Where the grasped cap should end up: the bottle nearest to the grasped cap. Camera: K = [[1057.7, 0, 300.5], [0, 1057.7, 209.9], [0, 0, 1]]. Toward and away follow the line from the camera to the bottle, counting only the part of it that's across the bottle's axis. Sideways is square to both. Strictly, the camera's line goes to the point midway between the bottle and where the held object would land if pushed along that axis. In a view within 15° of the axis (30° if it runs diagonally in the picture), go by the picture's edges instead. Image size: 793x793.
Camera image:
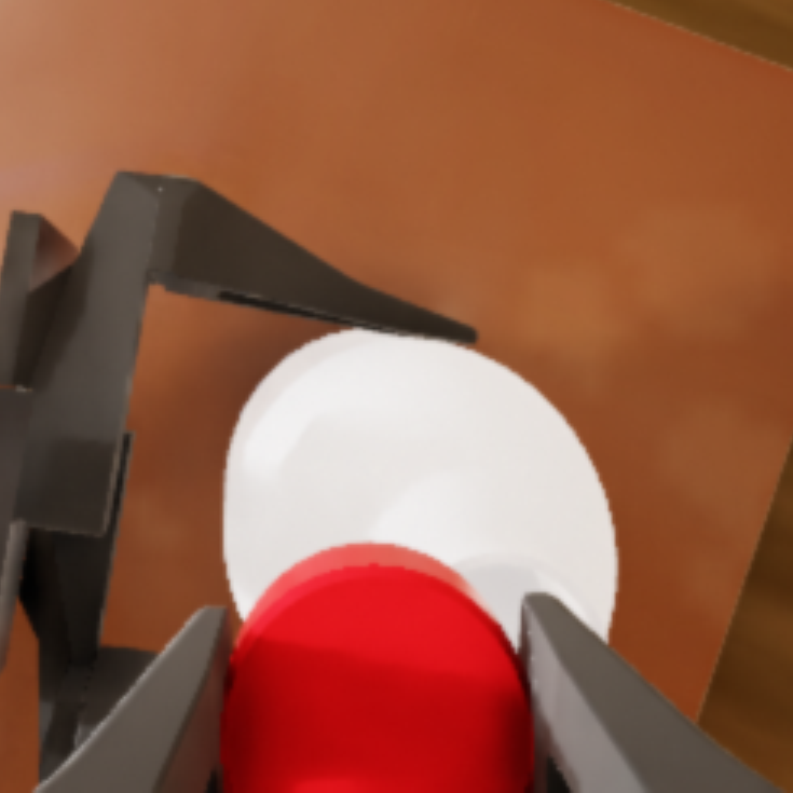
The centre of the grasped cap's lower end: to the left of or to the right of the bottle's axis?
left

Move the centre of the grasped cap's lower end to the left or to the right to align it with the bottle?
right
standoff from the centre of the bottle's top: 6.0 mm

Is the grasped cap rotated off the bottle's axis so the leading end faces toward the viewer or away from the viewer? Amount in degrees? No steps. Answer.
away, 2°

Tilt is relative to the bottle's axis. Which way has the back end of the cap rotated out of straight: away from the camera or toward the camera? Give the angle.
Toward the camera, 2°
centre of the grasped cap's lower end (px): [372, 691]
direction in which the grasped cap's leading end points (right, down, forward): [0.03, 0.17, 0.98]
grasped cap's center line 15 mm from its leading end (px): [377, 735]
